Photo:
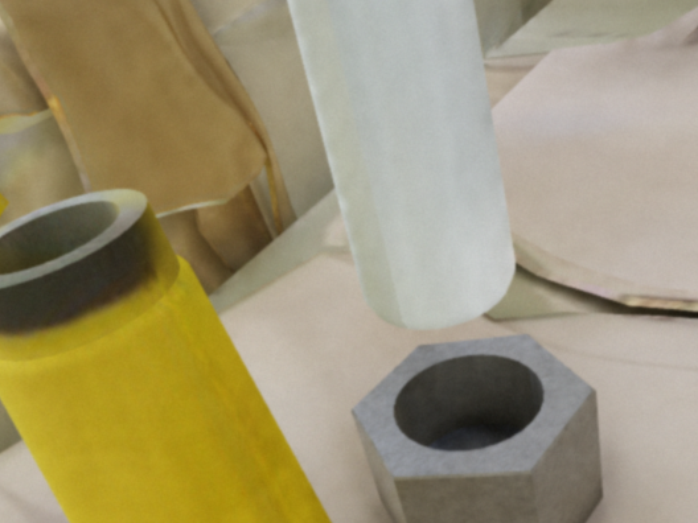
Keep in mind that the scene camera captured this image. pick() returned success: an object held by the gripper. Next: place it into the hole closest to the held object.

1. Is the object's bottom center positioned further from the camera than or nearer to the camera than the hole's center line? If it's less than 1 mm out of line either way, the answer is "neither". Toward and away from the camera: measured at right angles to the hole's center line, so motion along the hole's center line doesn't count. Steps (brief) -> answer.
Bottom at (439, 286), hole at (466, 399)
Gap along the axis ≈ 28.0 mm
Pushed straight in, it lands at (458, 378)
Its miss has a component of 21.6 px further from the camera
Scale that way ≈ 2.39 px/mm
Offset = 21.6 / 2.39 = 9.0 mm
=> Further
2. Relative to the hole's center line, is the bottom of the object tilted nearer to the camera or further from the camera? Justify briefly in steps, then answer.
If it were straight, the object would be seen about 61° from end-on
It's seen about 57° from end-on
Its tail end leans 61 - 57 = 4° nearer to the camera, so its bottom points further from the camera
=> Further
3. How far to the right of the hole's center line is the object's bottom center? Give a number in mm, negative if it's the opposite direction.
-1.0
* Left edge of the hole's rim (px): (393, 413)
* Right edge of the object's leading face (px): (512, 270)
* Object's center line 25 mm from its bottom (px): (419, 191)
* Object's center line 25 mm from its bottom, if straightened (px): (419, 189)
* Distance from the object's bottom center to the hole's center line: 9.1 mm
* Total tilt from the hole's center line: 4°
